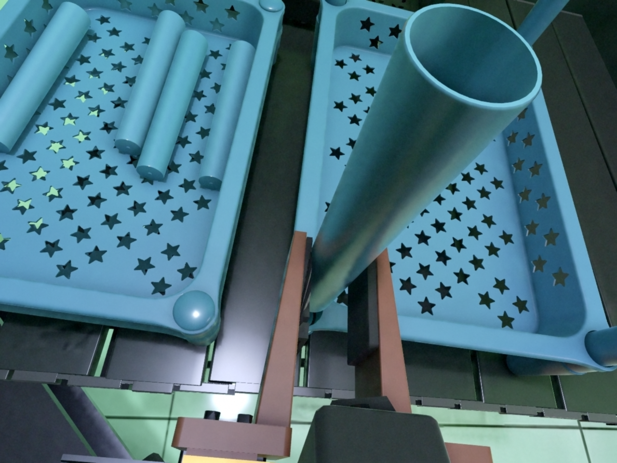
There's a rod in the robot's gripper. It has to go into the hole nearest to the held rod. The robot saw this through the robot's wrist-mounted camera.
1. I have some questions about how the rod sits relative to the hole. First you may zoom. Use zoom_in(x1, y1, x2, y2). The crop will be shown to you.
zoom_in(250, 230, 380, 360)
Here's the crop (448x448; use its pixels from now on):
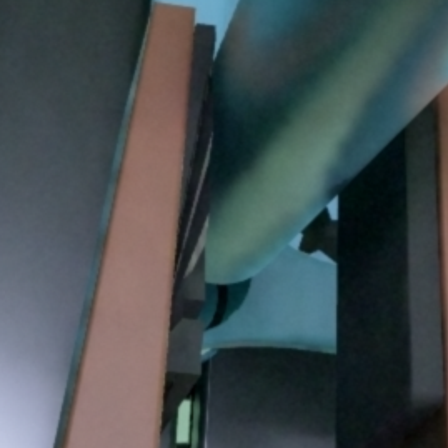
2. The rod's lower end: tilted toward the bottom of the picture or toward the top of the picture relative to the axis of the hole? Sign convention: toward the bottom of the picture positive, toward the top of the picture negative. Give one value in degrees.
-1
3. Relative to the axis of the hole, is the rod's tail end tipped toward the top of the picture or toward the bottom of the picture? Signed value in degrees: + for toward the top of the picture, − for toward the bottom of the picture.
-1
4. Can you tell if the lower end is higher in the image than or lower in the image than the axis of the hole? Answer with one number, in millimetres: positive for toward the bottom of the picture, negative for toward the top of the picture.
-2
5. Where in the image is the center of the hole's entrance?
(185, 263)
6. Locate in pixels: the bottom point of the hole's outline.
(184, 332)
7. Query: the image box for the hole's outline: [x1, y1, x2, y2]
[117, 198, 251, 332]
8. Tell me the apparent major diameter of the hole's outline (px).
137 px
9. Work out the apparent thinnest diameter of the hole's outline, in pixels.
130 px
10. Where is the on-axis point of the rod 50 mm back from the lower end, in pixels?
(307, 86)
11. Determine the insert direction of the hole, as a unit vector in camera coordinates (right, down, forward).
[-0.17, 0.44, 0.88]
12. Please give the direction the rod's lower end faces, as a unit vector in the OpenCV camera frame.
[-0.17, 0.42, 0.89]
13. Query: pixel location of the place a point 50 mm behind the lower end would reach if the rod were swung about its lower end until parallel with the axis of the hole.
(310, 78)
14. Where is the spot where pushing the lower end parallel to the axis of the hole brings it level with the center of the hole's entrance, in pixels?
(200, 247)
